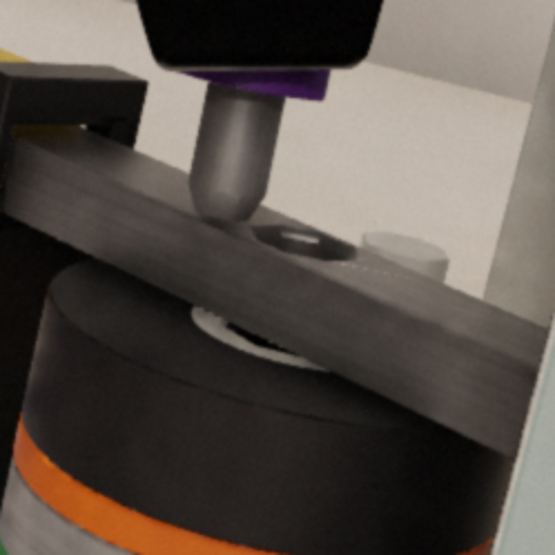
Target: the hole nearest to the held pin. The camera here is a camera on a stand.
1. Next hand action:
Tilt the held pin's rear end 5° toward the viewer, pivoting on its lower end. Shift the held pin 0.9 cm to the right. Then slide it straight in.
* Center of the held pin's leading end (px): [221, 216]
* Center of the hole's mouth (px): [304, 243]
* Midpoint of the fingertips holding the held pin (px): [264, 41]
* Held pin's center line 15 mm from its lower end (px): [250, 74]
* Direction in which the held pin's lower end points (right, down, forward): [-0.20, 0.97, 0.11]
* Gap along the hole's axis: 0.1 cm
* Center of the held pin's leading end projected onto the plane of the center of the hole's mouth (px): [219, 224]
